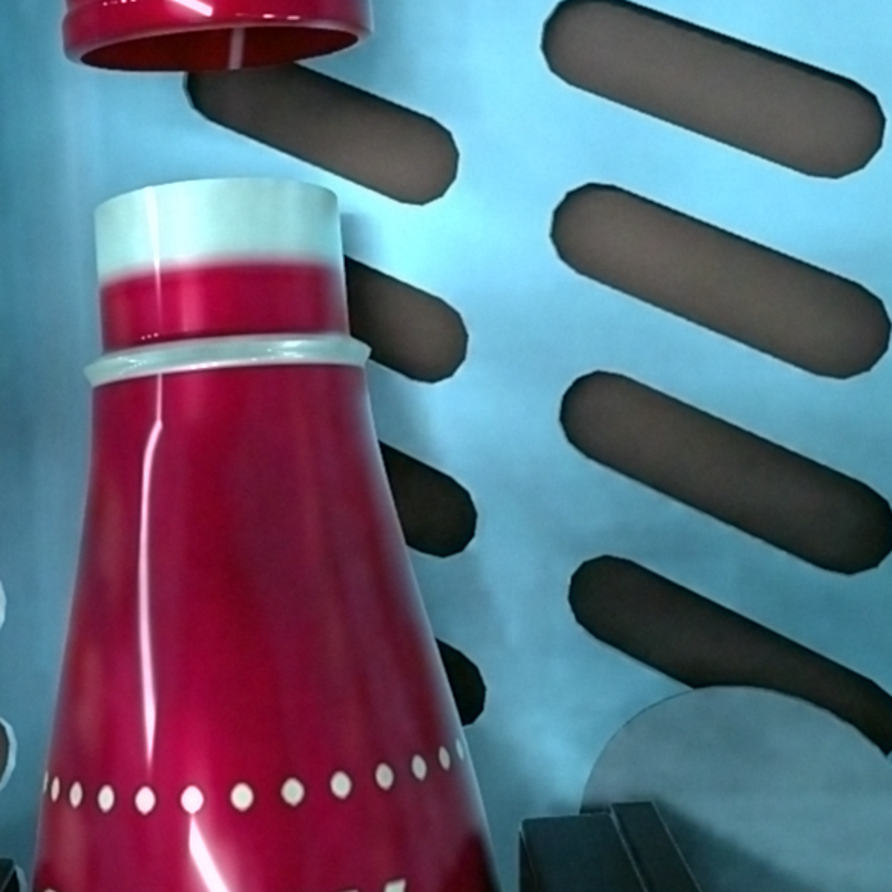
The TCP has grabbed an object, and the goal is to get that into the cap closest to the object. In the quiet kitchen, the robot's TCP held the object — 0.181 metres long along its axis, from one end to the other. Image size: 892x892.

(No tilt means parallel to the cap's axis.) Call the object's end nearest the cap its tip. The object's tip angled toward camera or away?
away
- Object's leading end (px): [216, 208]
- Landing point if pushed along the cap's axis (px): [204, 72]
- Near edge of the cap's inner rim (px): [219, 27]
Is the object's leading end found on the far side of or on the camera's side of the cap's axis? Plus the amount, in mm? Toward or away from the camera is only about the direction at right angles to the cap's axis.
17 mm to the far side
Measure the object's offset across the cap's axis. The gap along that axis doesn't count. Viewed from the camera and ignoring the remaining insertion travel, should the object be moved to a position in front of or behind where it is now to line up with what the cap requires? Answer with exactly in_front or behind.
in_front
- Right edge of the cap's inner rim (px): [359, 40]
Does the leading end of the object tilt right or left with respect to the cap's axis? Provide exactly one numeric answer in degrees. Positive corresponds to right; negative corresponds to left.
+1
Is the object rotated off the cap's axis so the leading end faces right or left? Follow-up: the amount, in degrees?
1° right
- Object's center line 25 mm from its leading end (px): [231, 419]
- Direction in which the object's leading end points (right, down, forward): [-0.08, -0.99, 0.13]
